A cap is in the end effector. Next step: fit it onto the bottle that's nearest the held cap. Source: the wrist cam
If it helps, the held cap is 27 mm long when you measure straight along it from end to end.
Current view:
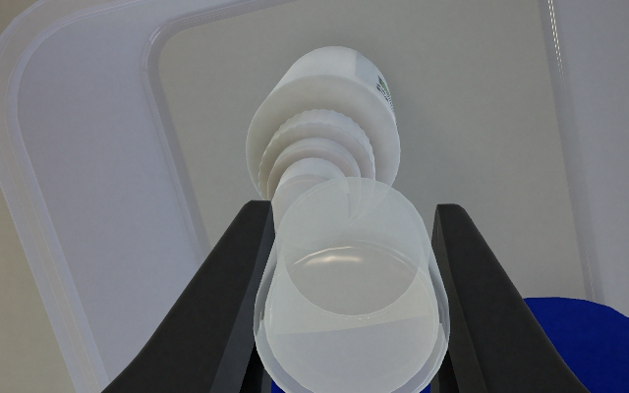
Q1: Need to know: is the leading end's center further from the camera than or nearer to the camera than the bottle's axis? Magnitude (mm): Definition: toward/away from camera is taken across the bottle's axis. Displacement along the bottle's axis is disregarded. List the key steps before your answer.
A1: Leading end at [351, 250], bottle at [308, 214]
Gap along the axis ≈ 24.2 mm
Pushed straight on, it lands at [353, 201]
Its miss has a component of 19.0 px nearer to the camera
Scale that way ≈ 5.56 px/mm
Offset = 19.0 / 5.56 = 3.4 mm
=> 3.4 mm nearer
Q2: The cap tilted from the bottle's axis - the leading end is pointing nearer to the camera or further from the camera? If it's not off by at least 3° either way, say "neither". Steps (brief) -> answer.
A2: Leading end at [351, 250]
20 mm back along its center line: [351, 306]
If it were straight, that would be at [349, 311]
The difference has a component of 4.5 px nearer to the camera
At about 7.99 px/mm, that's 4.5 / 7.99 = 0.6 mm
Its back end leans asin(0.6 / 20) = 2° that way, so its leading end points further from the camera
=> neither
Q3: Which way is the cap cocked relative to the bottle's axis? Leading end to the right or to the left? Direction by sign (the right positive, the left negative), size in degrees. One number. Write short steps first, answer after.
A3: Leading end at [351, 250]
20 mm back along its center line: [351, 306]
If it were straight, that would be at [349, 311]
The difference has a component of 1.2 px to the right
At about 8.72 px/mm, that's 1.2 / 8.72 = 0.1 mm
Its back end leans asin(0.1 / 20) = 0° that way
=> 0
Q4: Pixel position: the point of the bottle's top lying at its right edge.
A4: [348, 219]
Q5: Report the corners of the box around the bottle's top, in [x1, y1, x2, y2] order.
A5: [269, 176, 347, 250]
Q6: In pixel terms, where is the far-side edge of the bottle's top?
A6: [303, 251]
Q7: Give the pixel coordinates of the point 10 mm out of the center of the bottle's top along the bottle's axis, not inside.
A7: [304, 233]
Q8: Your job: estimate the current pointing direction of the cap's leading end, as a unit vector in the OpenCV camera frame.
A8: [0.05, -0.25, 0.97]
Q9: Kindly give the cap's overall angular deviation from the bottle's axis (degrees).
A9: 2
